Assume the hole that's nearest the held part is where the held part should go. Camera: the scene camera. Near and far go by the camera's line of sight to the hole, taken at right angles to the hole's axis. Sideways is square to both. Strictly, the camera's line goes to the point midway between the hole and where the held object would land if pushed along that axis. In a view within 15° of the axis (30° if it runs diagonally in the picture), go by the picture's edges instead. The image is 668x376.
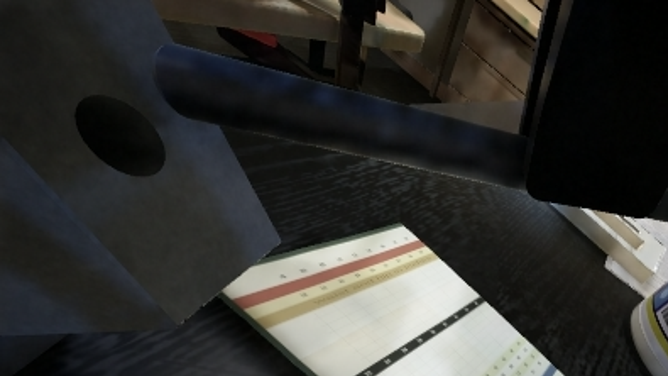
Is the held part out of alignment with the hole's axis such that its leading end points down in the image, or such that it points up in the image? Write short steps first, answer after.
Leading end at [176, 81]
30 mm back along its center line: [422, 140]
If it were straight, that would be at [414, 81]
The difference has a component of 59.8 px down in the image
At about 8.24 px/mm, that's 59.8 / 8.24 = 7.3 mm
Its back end leans asin(7.3 / 30) = 14° that way, so its leading end points up in the image
Answer: Up
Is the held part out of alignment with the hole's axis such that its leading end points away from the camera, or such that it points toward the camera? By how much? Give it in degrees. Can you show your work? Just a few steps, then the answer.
If it were straight, the held part would be seen about 51° from end-on
It's seen about 57° from end-on
Its back end leans 57 - 51 = 6° away from the camera, so its leading end points toward the camera
Answer: Toward, 6°
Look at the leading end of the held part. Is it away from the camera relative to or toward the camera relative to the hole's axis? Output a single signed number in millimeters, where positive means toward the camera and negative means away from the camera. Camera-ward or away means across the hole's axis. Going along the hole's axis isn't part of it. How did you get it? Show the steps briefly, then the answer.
Leading end at [176, 81], hole at [125, 138]
Gap along the axis ≈ 15.8 mm
Pushed straight in, it lands at [43, 81]
Its miss has a component of 45.2 px toward the camera
Scale that way ≈ 8.19 px/mm
Offset = 45.2 / 8.19 = 5.5 mm
Answer: 5.5
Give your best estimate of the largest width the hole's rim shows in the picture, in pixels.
105 px
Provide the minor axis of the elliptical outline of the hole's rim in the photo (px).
61 px
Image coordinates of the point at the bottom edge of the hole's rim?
[148, 176]
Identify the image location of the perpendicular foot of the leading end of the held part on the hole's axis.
[234, 137]
